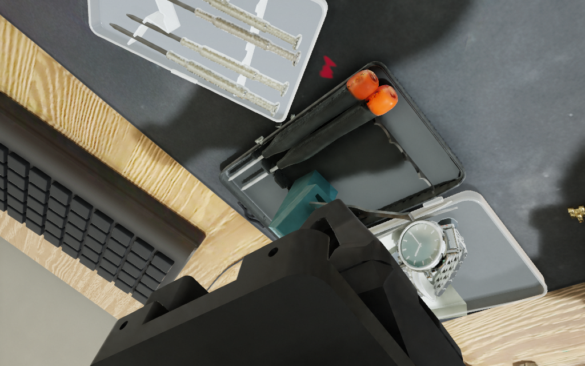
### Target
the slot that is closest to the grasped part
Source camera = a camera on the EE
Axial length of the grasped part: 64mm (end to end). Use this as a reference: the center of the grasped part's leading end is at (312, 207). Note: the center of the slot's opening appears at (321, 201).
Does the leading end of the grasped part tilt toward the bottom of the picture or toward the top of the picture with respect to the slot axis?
Up
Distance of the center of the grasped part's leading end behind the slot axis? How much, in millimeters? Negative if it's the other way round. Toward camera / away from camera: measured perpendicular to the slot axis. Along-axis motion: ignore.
-5.5
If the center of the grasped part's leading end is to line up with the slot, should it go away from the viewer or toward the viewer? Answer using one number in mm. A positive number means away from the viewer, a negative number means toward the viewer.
5.5
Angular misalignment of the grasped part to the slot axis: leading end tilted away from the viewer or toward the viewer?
Toward
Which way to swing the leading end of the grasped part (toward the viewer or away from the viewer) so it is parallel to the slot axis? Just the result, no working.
Away
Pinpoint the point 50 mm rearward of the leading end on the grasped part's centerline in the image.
(384, 214)
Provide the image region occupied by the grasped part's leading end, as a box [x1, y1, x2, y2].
[307, 201, 316, 212]
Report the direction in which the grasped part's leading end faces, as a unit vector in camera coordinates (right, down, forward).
[-0.52, -0.01, 0.85]
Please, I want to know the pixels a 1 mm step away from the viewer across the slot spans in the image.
1.9
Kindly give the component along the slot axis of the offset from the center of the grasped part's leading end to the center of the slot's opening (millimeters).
1.4 mm
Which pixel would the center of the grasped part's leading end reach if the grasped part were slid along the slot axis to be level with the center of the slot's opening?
(311, 207)
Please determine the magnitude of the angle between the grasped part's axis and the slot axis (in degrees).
14 deg
